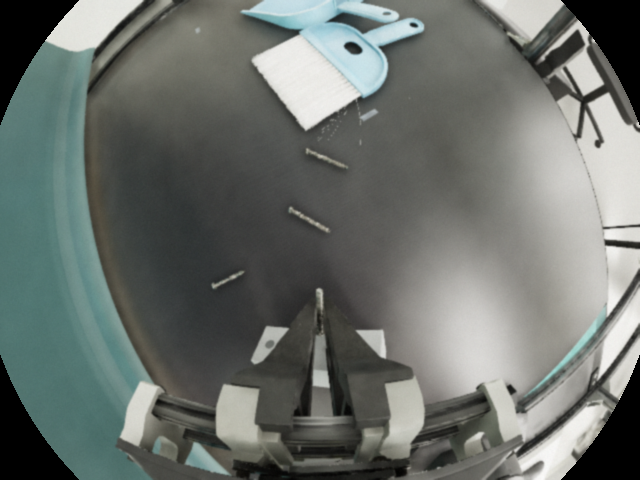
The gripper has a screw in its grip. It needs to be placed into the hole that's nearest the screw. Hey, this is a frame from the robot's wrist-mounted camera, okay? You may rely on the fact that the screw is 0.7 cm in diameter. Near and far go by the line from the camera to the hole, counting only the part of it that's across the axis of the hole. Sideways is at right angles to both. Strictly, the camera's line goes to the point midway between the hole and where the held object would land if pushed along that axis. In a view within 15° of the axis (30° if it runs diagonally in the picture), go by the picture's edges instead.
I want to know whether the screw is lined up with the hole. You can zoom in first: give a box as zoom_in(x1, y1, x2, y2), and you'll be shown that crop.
zoom_in(270, 280, 370, 380)
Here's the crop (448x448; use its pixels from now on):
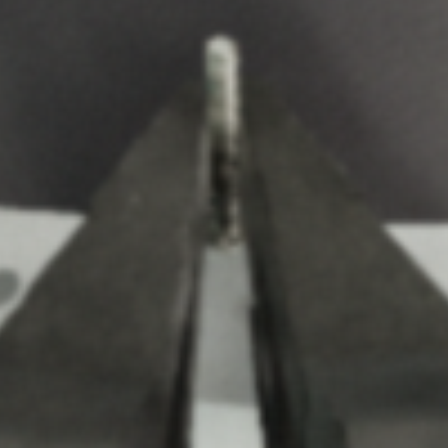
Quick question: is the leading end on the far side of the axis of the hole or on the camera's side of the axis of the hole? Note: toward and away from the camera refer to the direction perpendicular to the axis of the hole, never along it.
far side
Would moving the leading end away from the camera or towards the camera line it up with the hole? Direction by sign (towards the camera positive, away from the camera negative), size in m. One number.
0.0044
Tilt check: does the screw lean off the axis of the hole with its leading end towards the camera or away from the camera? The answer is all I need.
away
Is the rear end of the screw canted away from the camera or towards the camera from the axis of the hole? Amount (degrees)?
towards, 7.2 deg
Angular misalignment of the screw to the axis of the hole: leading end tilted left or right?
left
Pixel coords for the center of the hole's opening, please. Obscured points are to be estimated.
(256, 312)
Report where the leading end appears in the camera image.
(225, 239)
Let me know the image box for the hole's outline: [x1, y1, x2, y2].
[231, 290, 282, 334]
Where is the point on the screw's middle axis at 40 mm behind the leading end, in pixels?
(222, 61)
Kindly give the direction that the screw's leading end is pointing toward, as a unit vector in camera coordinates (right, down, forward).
[0.01, 0.84, 0.55]
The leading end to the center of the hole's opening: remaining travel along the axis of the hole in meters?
0.0153 m
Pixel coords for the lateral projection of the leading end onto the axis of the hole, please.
(230, 262)
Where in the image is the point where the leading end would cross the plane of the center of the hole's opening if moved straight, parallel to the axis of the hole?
(251, 290)
